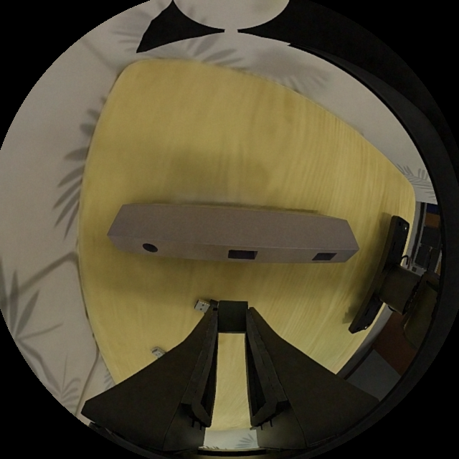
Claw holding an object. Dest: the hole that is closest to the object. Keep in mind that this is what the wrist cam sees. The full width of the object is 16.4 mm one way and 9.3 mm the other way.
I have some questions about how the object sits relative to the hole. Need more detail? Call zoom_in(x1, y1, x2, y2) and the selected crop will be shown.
zoom_in(150, 220, 290, 360)
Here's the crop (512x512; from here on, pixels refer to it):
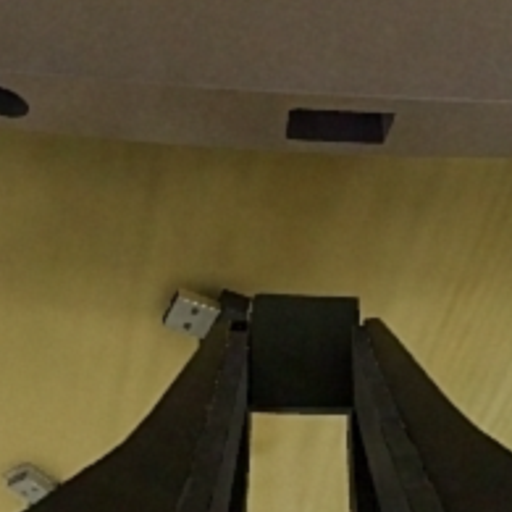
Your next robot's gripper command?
Swing the object's tail end 5 deg farther from the camera, pivoting on its leading end. Twist it 5 deg counterclockwise, as seen from its tail end. Shift the object 6.2 mm right and 1.1 mm closer to the camera. Then guide it straight in.
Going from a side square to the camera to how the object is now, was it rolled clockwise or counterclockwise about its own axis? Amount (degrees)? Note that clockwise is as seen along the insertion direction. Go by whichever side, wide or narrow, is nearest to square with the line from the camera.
Clockwise, 10 deg
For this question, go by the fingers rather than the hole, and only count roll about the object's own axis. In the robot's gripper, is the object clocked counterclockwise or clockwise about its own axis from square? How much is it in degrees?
Clockwise, 9 deg
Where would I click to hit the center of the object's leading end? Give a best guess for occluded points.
[301, 302]
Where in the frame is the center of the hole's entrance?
[338, 127]
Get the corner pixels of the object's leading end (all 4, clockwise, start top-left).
[252, 290], [358, 295], [344, 312], [246, 307]
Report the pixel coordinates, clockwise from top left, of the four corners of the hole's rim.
[289, 107], [396, 113], [383, 144], [285, 139]
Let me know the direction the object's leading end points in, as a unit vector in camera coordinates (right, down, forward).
[0.01, -0.74, 0.68]
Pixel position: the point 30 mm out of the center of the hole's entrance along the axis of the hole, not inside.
[341, 293]
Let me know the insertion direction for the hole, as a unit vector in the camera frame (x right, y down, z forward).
[0.02, -0.79, 0.62]
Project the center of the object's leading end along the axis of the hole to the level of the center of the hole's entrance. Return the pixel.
[304, 130]
